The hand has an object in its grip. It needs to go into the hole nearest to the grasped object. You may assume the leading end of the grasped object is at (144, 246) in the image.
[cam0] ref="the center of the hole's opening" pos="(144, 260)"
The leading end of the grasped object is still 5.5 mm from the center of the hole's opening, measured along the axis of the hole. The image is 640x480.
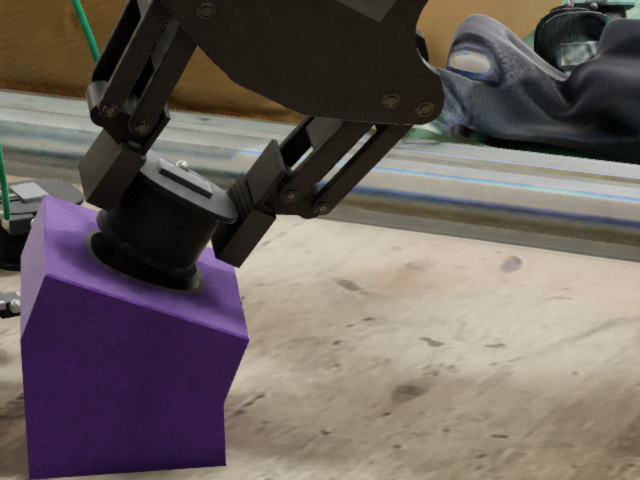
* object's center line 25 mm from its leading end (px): (188, 170)
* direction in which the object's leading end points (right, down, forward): [-0.50, 0.84, 0.22]
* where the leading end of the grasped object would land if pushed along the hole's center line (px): (138, 263)

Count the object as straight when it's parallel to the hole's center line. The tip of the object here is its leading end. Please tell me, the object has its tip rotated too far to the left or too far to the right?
Too far to the left.

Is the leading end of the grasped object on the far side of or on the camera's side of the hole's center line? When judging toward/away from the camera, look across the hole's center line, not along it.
camera's side

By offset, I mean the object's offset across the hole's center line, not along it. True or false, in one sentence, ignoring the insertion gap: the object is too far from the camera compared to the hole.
False, it is not too far from the camera.

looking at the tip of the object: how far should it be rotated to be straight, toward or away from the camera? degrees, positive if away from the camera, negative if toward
+4°

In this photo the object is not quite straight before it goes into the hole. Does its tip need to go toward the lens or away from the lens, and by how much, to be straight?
Away from the lens, 4°
